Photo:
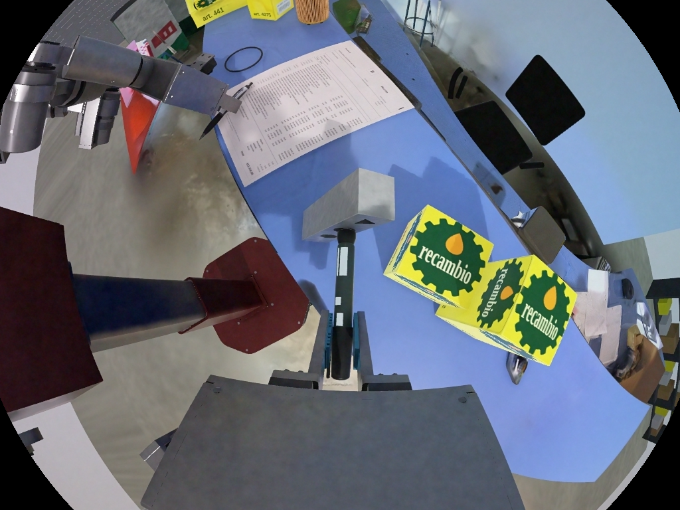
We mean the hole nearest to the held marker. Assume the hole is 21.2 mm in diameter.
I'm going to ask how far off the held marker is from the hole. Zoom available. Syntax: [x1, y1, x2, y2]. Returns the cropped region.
[300, 210, 400, 310]
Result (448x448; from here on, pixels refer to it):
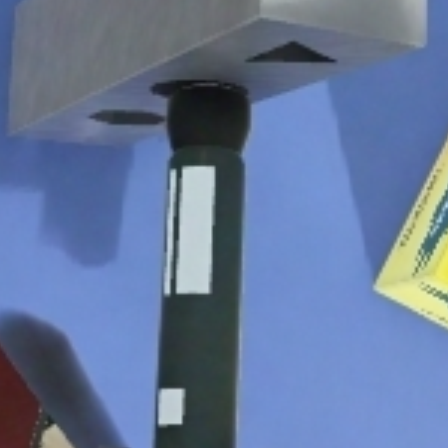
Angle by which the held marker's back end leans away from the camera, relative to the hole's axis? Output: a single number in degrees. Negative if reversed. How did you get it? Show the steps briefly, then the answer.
If it were straight, the held marker would be seen about 78° from end-on
It's seen about 68° from end-on
Its back end leans 78 - 68 = 10° closer to the camera, so its leading end points farther from the camera
Final answer: -10
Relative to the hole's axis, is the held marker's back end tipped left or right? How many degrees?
0°
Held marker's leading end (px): (209, 94)
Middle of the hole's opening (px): (199, 90)
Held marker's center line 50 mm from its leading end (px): (199, 333)
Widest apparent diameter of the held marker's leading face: 79 px
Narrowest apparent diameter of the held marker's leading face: 29 px
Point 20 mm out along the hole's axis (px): (196, 184)
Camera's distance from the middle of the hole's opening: 24.0 cm
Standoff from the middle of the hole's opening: 1.5 mm
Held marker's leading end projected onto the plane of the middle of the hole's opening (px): (209, 87)
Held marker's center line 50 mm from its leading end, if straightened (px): (201, 336)
